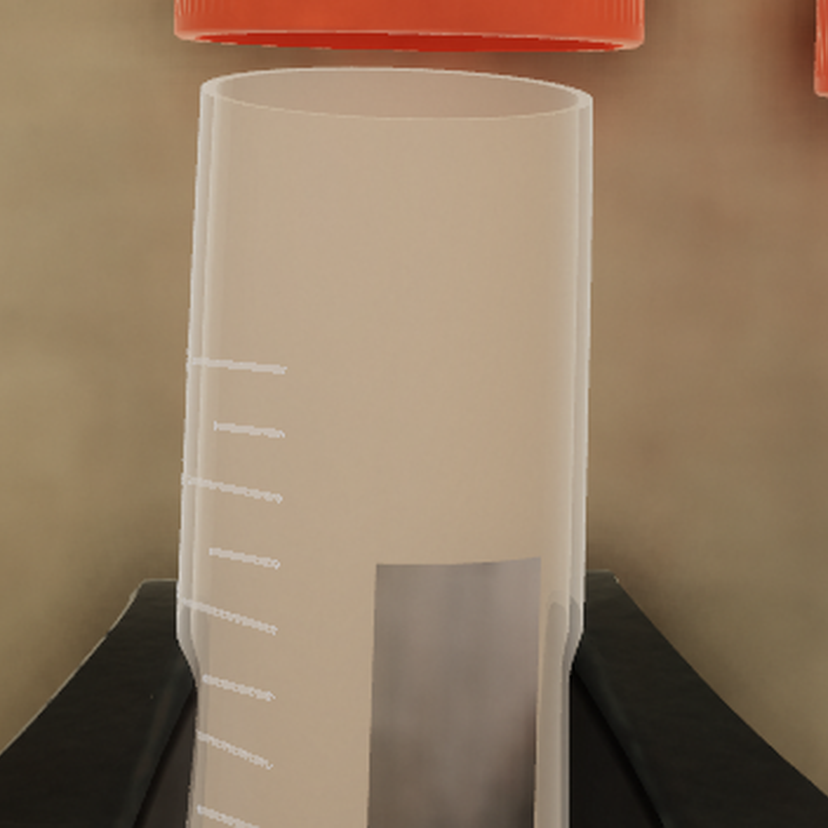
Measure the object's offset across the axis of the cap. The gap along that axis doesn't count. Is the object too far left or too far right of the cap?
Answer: left
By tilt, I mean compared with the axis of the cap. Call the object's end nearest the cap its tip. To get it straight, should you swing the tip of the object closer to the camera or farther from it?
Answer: closer
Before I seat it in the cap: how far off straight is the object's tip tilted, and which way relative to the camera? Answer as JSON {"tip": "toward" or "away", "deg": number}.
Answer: {"tip": "away", "deg": 7.3}
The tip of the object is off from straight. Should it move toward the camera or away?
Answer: toward
